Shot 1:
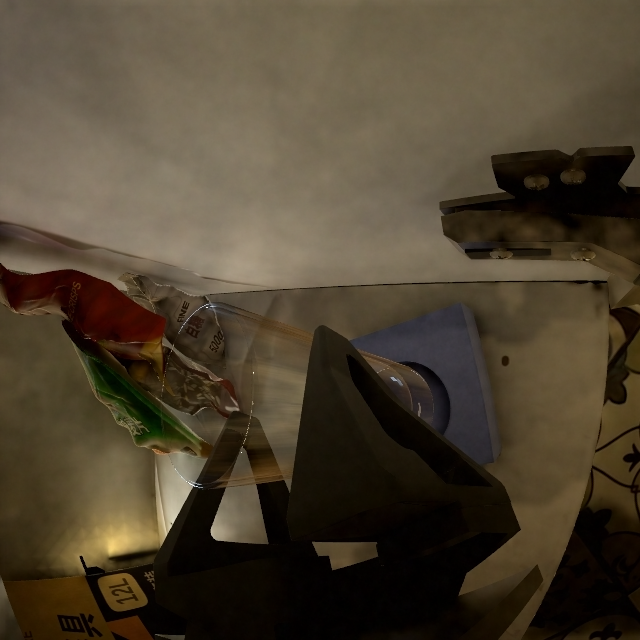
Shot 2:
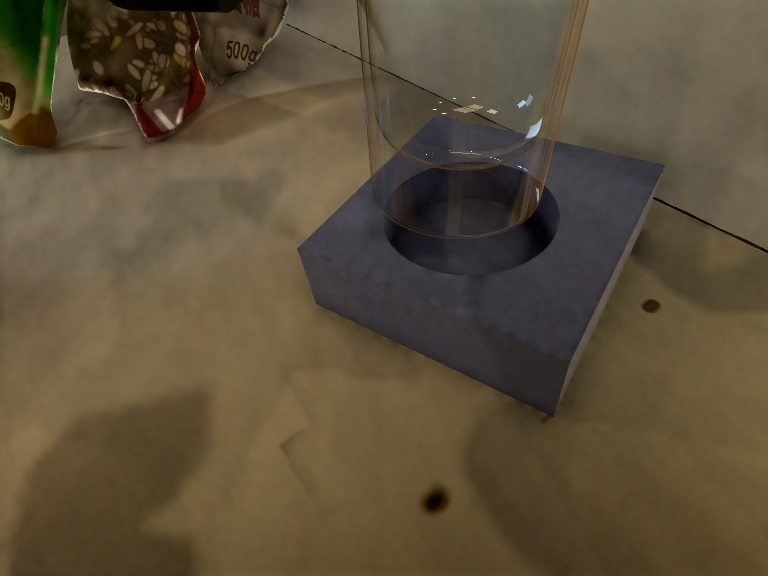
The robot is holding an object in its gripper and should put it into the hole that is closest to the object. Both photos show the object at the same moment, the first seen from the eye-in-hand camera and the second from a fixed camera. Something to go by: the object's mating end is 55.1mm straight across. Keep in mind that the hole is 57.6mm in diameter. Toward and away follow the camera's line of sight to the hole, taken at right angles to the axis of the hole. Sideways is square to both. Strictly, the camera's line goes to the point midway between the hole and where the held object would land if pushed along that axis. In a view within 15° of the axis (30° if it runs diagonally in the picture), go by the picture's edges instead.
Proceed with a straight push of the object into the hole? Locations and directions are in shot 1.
No. Swing the object's back end 6.9 deg toward the bottom of the picture, pivoting on its leading end. Move the object 2 mm toward the bottom of the picture and 6 mm nearer to the camera. Then slide it straight in.
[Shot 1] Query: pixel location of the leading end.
(392, 409)
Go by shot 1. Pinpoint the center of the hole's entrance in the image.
(404, 409)
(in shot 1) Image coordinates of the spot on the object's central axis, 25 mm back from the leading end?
(370, 408)
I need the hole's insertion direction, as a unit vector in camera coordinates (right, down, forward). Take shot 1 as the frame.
[0.64, 0.12, 0.76]
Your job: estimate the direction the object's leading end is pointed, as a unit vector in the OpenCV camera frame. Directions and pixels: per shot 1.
[0.64, 0.24, 0.73]
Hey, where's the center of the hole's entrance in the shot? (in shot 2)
(468, 211)
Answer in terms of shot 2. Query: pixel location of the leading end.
(454, 191)
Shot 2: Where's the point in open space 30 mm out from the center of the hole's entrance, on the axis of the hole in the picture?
(469, 130)
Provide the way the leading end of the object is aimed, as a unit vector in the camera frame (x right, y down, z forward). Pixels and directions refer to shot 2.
[0.03, 0.73, 0.68]
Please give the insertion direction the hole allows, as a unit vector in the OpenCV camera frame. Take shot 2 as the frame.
[0.12, 0.66, 0.74]
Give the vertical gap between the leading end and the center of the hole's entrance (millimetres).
6
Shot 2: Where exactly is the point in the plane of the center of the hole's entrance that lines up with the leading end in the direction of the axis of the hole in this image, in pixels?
(454, 204)
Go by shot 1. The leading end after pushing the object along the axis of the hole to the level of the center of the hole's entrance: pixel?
(396, 408)
